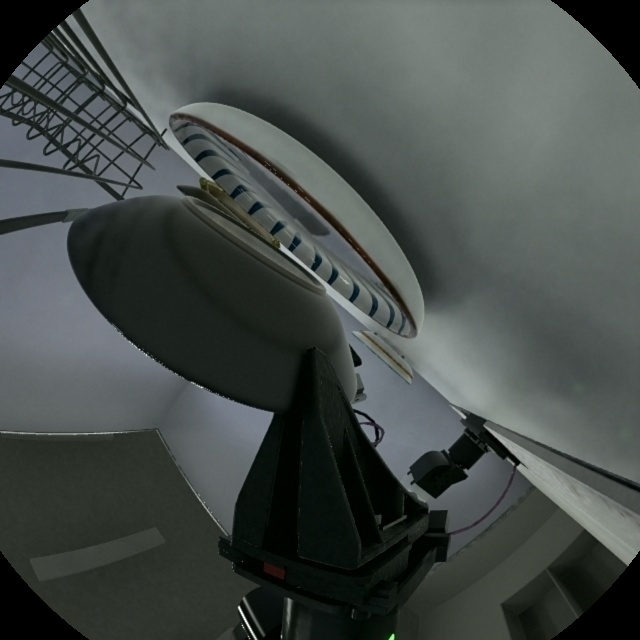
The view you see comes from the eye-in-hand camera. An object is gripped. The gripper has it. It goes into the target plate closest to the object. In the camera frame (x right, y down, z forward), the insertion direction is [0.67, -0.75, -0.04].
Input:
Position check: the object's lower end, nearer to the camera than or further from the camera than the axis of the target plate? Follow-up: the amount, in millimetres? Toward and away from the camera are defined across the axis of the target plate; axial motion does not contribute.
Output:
Hard to tell from this view: somewhere between 25 mm nearer and 1 mm nearer. A closer look or another angle would help.
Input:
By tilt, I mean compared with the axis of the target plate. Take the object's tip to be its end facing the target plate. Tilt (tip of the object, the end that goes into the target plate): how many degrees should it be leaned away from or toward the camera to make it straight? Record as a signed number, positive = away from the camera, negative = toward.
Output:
6°
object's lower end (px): (258, 240)
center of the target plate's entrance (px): (286, 233)
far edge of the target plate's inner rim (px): (276, 239)
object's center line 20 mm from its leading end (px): (240, 267)
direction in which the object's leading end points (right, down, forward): [0.59, -0.78, -0.18]
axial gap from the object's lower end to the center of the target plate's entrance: 15 mm
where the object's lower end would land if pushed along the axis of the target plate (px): (275, 221)
